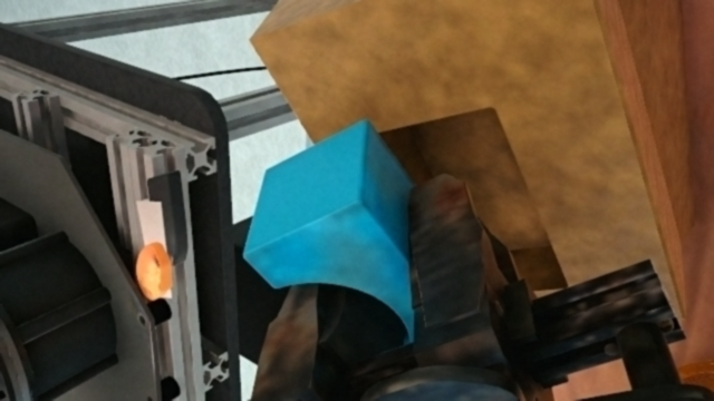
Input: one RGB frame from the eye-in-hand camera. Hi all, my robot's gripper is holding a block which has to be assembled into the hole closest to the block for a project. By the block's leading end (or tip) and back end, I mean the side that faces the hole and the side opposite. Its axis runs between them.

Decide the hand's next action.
Swing the block's back end 12 deg left and 7 deg away from the camera, pivoting on its leading end. Turn it 6 deg clockwise, as seen from its back end. Shift the block 22.1 mm right. Then slide it straight in.
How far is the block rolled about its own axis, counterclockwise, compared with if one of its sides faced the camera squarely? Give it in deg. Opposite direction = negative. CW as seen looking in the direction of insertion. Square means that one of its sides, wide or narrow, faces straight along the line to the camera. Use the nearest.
32
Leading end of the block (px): (382, 231)
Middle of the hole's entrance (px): (477, 215)
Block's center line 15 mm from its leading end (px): (381, 273)
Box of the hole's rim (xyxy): [374, 106, 569, 296]
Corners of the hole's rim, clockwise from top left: (374, 133), (493, 106), (569, 288), (464, 296)
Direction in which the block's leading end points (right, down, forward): [0.05, -0.63, 0.77]
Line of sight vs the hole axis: 45 deg
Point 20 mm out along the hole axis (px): (464, 271)
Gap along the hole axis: 14.4 mm
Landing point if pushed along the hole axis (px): (396, 193)
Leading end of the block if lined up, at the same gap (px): (468, 254)
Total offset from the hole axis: 22.1 mm
